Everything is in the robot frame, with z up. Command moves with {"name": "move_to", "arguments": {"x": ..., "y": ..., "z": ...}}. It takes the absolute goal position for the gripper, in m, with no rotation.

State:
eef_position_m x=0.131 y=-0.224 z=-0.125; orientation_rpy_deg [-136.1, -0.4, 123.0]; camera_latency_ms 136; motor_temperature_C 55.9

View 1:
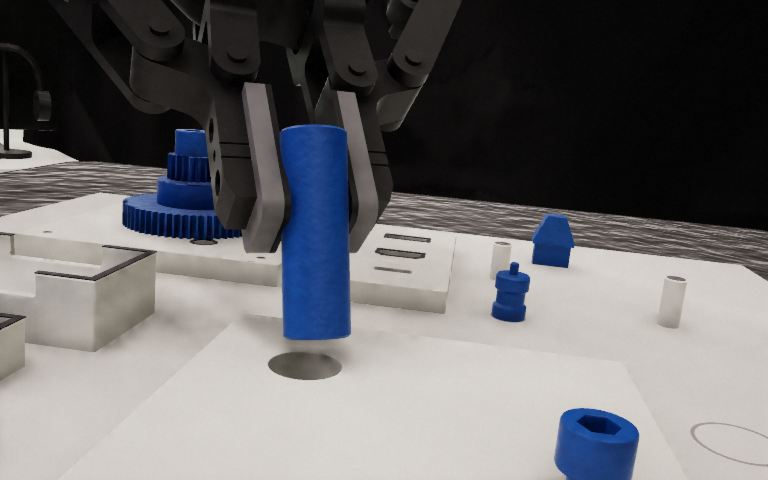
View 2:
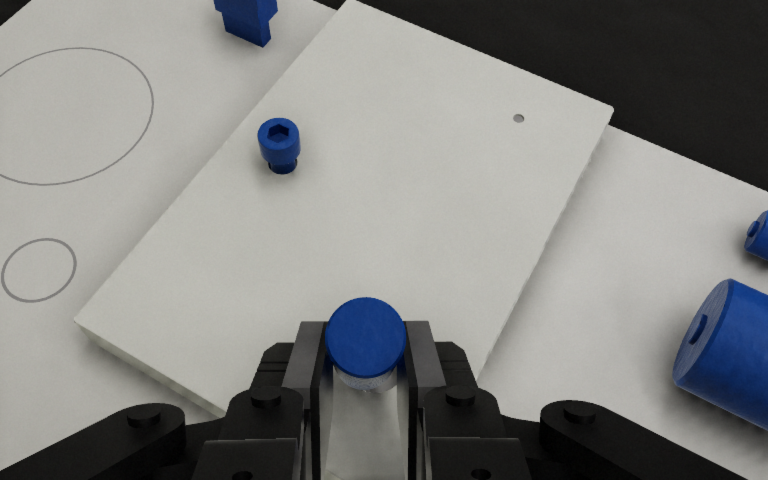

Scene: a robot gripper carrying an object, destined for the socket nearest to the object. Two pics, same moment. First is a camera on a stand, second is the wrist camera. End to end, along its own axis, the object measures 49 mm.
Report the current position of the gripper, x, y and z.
x=0.131 y=-0.224 z=-0.125
